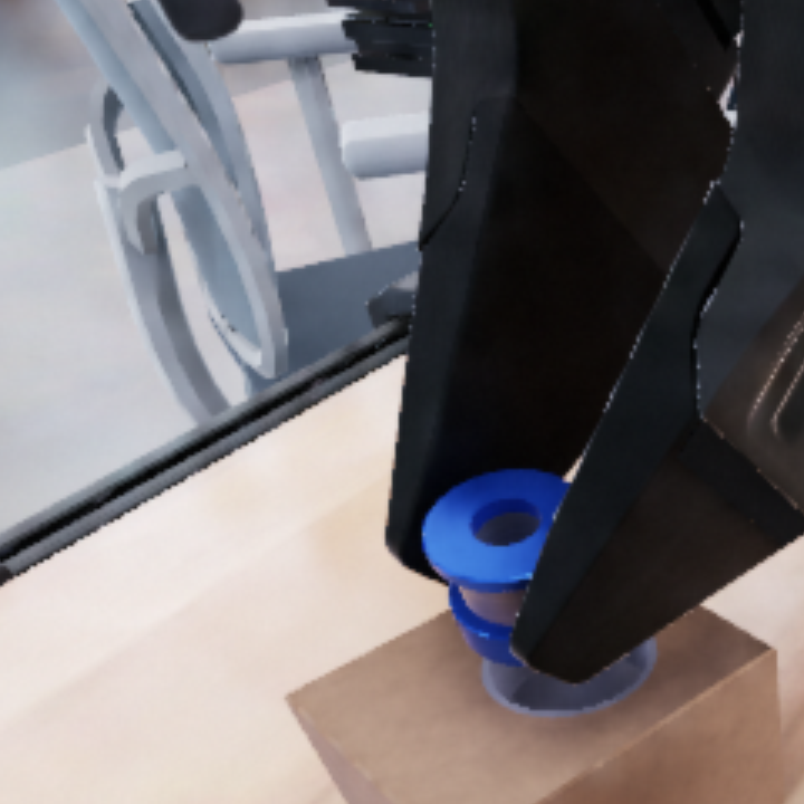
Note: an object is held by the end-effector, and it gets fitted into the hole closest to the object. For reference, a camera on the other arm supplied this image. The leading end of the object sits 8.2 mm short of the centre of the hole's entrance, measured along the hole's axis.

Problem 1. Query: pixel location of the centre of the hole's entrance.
x=569, y=658
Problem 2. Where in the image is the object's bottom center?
x=536, y=611
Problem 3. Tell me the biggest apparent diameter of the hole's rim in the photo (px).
162 px
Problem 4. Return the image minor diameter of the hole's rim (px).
98 px
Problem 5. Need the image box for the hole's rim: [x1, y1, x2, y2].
[489, 610, 649, 711]
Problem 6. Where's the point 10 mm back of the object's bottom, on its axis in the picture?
x=515, y=549
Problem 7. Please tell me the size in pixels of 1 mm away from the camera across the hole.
4.4
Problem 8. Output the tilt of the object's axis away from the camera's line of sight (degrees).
49°
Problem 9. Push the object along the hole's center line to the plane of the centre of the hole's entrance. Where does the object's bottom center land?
x=551, y=662
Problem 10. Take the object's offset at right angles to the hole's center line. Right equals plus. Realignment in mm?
3 mm
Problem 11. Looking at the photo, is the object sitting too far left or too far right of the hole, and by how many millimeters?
Too far left, 3 mm
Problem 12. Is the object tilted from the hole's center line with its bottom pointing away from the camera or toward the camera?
away
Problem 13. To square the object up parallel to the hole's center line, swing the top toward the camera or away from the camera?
away
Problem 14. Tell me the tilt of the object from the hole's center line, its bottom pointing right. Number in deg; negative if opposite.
+2
